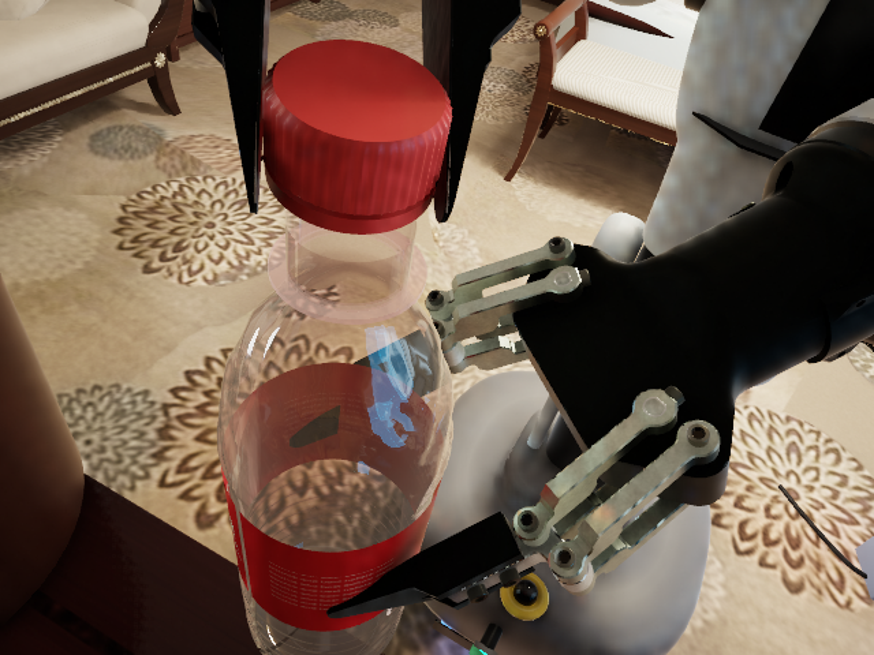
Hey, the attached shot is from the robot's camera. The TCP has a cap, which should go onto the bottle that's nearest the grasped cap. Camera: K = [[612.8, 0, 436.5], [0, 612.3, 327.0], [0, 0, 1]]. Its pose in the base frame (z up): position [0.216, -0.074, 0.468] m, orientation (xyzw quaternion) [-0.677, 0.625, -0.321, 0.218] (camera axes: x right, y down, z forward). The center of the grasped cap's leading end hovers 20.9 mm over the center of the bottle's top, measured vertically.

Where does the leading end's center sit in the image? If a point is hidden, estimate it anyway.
[352, 173]
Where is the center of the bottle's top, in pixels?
[349, 262]
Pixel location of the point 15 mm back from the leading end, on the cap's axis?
[360, 100]
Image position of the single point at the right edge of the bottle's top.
[427, 270]
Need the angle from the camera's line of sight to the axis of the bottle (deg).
50°
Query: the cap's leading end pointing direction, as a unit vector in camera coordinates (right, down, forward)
[-0.19, 0.59, 0.79]
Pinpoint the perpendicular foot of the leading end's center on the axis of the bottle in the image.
[356, 173]
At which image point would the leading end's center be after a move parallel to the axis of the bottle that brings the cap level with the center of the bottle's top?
[345, 262]
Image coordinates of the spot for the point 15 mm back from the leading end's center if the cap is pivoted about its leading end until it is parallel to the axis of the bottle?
[358, 93]
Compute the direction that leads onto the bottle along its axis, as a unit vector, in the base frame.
[0.00, 0.00, -1.00]
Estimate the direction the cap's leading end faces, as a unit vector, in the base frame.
[0.14, 0.03, -0.99]
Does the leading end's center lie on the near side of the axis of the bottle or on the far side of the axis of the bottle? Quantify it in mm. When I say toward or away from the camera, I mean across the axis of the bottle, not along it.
near side, 0.1 mm
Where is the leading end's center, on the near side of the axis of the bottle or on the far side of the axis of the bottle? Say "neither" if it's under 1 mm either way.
neither
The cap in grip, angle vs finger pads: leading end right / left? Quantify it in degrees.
right, 1°
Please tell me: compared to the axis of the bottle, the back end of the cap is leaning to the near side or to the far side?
near side
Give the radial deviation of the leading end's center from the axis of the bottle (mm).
0.8 mm
